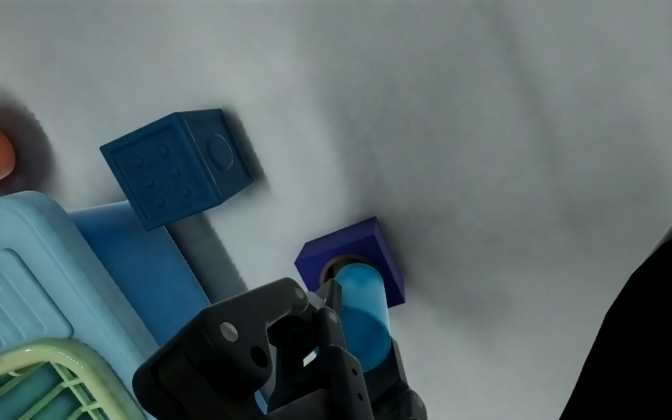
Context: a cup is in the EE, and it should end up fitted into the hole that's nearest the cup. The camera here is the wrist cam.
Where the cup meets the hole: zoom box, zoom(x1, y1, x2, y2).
zoom(280, 200, 440, 360)
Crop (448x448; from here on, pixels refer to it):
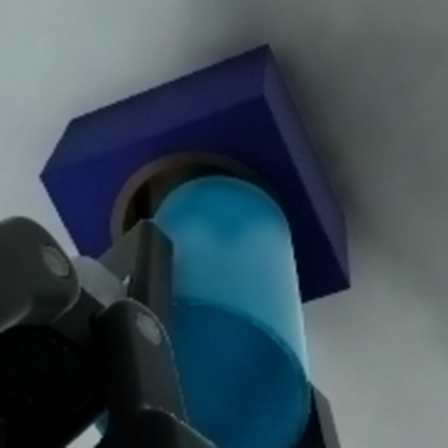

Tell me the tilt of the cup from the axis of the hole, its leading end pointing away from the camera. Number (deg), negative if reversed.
-2

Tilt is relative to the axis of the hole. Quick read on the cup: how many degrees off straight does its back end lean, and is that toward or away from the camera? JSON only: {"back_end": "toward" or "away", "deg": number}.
{"back_end": "away", "deg": 2}

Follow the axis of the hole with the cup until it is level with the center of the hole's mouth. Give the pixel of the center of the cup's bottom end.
x=221, y=233

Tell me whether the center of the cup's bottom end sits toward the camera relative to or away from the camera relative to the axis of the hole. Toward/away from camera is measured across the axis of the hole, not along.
toward

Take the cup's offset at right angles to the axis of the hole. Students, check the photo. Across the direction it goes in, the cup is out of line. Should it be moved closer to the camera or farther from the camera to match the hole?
Farther

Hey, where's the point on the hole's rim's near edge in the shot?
x=211, y=164

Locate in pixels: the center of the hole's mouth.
x=199, y=234

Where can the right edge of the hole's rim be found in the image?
x=275, y=249

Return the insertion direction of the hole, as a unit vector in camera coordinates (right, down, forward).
[0.14, -0.30, 0.94]

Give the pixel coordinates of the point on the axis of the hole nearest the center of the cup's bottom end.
x=198, y=235

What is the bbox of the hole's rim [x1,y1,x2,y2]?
[123, 163, 276, 301]

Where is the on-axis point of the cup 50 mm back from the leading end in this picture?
x=196, y=384

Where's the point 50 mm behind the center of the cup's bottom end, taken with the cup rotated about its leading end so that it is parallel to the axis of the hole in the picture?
x=199, y=376

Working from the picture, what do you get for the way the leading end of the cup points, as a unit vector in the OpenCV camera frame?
[0.15, -0.33, 0.93]
